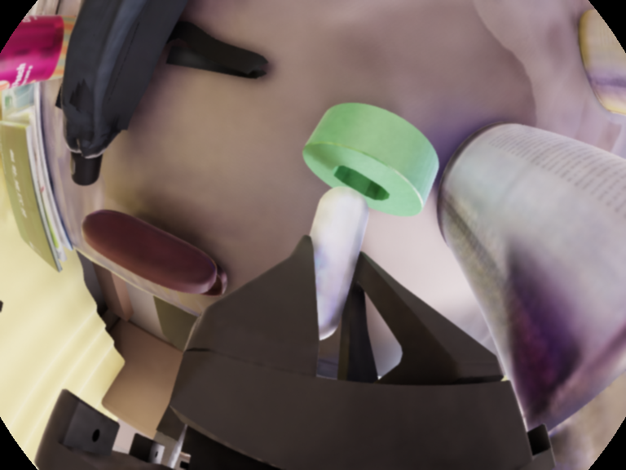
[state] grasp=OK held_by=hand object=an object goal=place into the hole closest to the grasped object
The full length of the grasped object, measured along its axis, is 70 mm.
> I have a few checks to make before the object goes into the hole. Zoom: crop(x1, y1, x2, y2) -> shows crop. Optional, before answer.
crop(220, 70, 480, 330)
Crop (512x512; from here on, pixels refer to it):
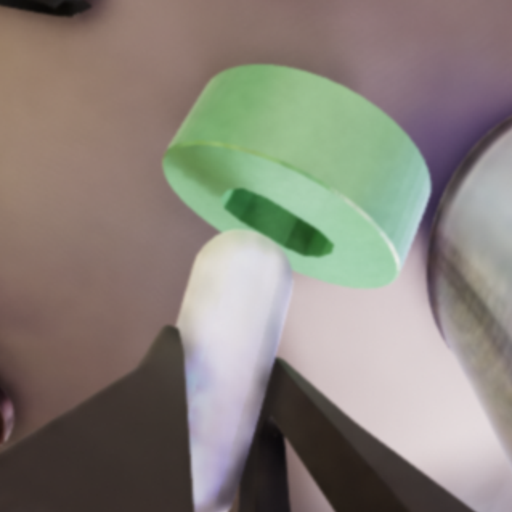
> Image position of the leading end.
(253, 235)
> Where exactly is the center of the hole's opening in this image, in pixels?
(276, 224)
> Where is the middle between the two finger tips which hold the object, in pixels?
(215, 363)
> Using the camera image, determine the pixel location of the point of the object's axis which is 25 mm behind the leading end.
(226, 338)
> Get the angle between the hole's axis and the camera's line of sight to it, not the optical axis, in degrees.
70
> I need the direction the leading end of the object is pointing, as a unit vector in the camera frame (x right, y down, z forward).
[0.27, -0.96, 0.10]
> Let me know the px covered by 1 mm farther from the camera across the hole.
1.4
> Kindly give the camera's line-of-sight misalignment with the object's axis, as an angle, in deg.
72
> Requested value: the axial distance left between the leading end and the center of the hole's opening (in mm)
4.8
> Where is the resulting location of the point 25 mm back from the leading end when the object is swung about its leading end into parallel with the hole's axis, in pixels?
(204, 330)
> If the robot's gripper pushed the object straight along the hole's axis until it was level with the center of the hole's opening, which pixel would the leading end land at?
(262, 218)
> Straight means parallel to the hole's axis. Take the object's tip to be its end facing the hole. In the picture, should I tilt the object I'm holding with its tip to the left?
No
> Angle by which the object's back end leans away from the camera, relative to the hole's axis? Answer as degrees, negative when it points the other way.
-1
